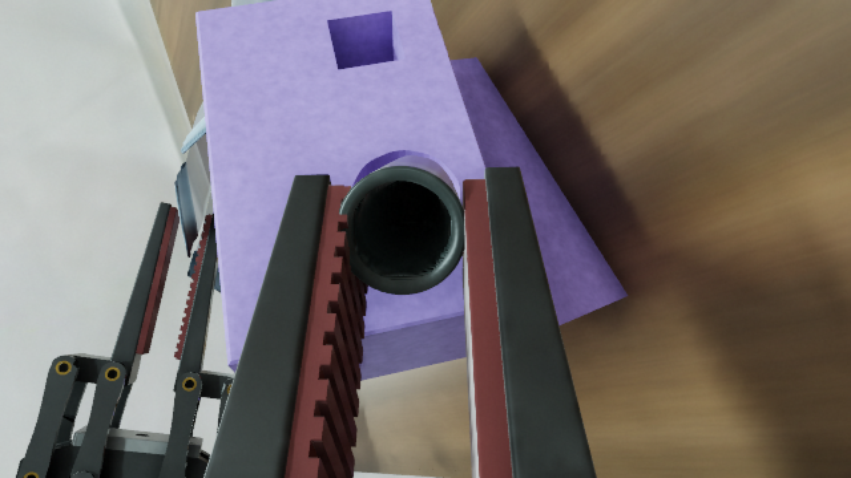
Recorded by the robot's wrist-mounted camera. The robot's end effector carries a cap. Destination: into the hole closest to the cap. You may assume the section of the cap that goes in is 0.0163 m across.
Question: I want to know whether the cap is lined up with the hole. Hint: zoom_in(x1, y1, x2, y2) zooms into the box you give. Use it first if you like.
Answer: zoom_in(190, 0, 650, 460)
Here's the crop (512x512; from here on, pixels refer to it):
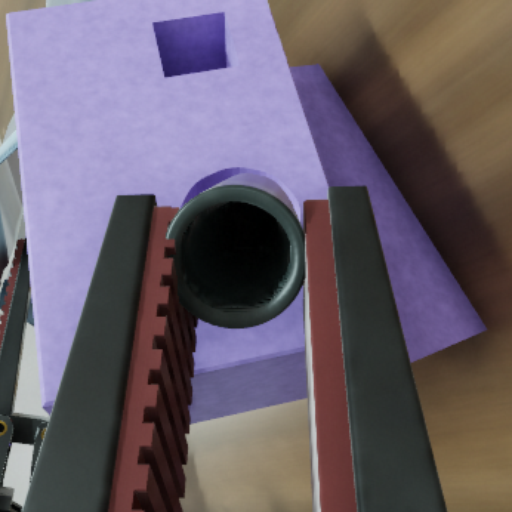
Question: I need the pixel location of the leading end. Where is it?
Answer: [249, 218]
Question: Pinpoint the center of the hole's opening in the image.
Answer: [240, 217]
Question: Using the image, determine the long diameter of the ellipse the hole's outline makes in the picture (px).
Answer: 122 px
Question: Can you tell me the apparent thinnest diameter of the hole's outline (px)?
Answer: 104 px
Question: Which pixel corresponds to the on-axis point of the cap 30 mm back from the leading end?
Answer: [238, 247]
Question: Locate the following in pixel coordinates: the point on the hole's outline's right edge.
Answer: [301, 217]
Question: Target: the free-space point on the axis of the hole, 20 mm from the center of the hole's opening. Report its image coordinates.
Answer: [239, 151]
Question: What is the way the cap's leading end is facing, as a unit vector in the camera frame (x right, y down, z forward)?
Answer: [0.03, -0.19, 0.98]
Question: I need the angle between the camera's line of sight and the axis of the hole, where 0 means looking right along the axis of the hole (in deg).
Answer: 31 degrees
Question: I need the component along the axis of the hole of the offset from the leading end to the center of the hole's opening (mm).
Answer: 8.4 mm
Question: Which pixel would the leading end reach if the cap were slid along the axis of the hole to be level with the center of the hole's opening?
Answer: [248, 242]
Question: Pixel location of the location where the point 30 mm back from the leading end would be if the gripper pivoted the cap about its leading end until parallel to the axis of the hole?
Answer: [250, 97]
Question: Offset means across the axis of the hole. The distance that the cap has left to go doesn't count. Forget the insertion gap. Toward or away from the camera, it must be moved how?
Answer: Away from the camera
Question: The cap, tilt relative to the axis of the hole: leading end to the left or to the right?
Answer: right
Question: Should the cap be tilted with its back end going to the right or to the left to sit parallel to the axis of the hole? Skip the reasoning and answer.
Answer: right
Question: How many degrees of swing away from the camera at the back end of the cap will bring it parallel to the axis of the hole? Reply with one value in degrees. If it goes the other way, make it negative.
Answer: 38
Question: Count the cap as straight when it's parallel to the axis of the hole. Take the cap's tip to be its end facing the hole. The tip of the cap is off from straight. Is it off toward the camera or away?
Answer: away
